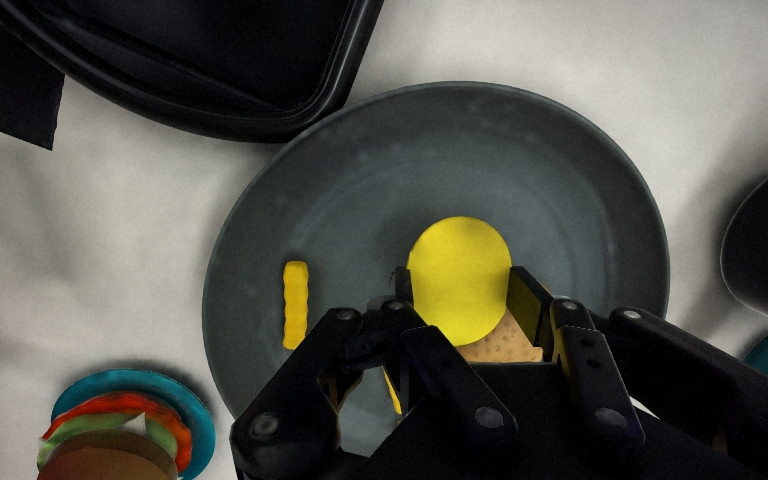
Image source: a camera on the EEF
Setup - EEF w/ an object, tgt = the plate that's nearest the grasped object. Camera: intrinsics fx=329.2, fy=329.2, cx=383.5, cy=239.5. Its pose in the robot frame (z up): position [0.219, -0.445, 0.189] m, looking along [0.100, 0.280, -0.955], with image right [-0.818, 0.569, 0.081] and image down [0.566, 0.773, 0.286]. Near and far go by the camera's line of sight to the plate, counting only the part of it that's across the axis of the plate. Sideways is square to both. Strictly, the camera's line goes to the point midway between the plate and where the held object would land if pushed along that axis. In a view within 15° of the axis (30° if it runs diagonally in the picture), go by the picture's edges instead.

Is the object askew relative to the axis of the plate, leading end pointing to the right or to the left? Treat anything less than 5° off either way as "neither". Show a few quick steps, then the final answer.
Leading end at (457, 283)
10 mm back along its center line: (462, 292)
If it were straight, that would be at (463, 292)
The difference has a component of 1.3 px to the left
At about 2.12 px/mm, that's 1.3 / 2.12 = 0.6 mm
Its tail end leans asin(0.6 / 10) = 3° that way, so its leading end points to the right
Answer: neither
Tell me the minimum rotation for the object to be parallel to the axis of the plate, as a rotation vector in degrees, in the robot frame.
[-2, -4, 0]
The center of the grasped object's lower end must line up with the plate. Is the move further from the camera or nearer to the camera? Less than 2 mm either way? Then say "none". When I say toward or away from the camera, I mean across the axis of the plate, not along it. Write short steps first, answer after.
Leading end at (457, 283), plate at (446, 336)
Gap along the axis ≈ 1.9 mm
Pushed straight in, it lands at (456, 282)
Its miss has a component of 43.1 px nearer to the camera
Scale that way ≈ 1.67 px/mm
Offset = 43.1 / 1.67 = 25.8 mm
Answer: further
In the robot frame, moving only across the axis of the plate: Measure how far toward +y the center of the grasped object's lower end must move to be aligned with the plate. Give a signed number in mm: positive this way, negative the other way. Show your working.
Move to the right ≈ -18.7 mm, along [-1.00, 0.09, 0.00]
Move further from the camera ≈ 25.8 mm, along [0.09, 1.00, 0.00]
y: -18.7 × 0.09 + 25.8 × 1.0 = 24.1 mm
Answer: 24.1
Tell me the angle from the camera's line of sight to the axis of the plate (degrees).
36°
